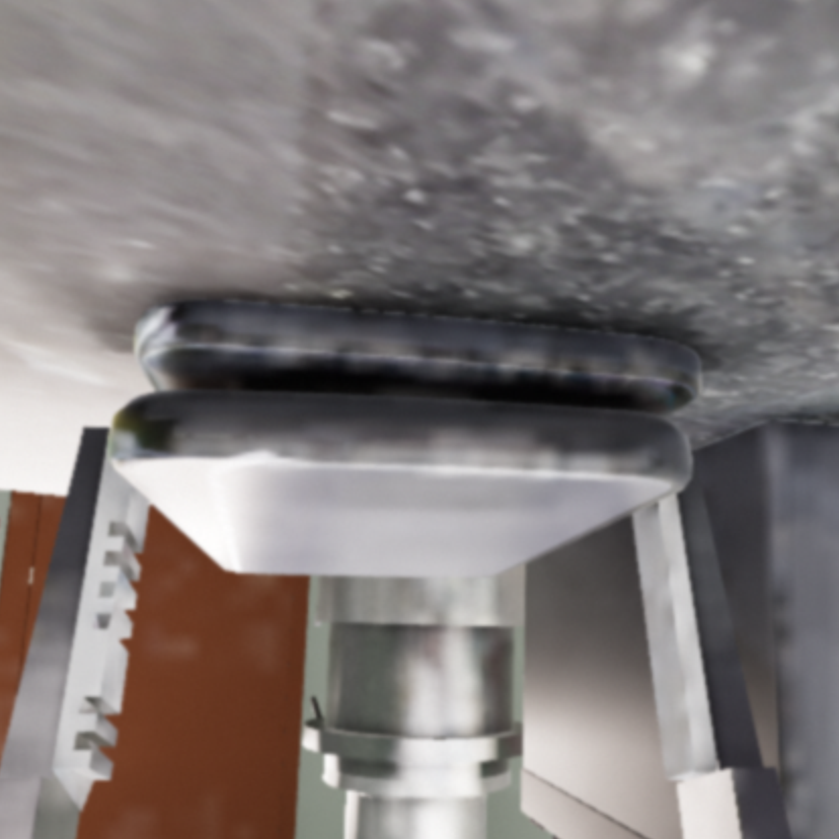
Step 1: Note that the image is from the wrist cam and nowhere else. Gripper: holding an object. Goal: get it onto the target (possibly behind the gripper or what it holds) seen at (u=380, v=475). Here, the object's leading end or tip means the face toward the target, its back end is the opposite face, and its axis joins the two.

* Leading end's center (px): [381, 496]
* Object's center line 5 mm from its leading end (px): [380, 522]
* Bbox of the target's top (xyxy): [138, 358, 711, 522]
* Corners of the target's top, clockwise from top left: [138, 358], [711, 400], [476, 522], [224, 510]
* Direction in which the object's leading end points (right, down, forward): [0.01, -0.97, 0.24]
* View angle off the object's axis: 80°
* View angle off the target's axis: 81°
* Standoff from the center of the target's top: 5.4 mm
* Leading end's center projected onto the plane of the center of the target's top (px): [382, 469]
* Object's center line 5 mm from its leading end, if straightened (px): [380, 522]
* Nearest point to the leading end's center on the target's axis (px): [379, 502]
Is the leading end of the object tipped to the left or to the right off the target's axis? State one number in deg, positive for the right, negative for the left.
-1
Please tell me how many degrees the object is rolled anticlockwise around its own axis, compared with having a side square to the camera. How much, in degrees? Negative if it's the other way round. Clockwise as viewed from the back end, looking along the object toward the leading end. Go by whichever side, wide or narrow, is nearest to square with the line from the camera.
-3
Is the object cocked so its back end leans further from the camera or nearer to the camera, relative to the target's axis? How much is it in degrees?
Nearer, 2°
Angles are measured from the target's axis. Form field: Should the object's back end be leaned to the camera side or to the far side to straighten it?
The back end should be leaned 2° to the far side.
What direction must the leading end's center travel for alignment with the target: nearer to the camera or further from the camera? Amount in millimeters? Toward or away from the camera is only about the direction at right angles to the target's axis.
Hard to tell from this view: probably between 5.0 mm further and 17.0 mm further. I'd look again from closer, or from another side.
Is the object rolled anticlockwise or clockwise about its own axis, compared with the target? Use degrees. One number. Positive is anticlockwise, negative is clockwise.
2
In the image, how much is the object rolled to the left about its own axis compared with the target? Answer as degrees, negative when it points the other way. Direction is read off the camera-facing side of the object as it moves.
2
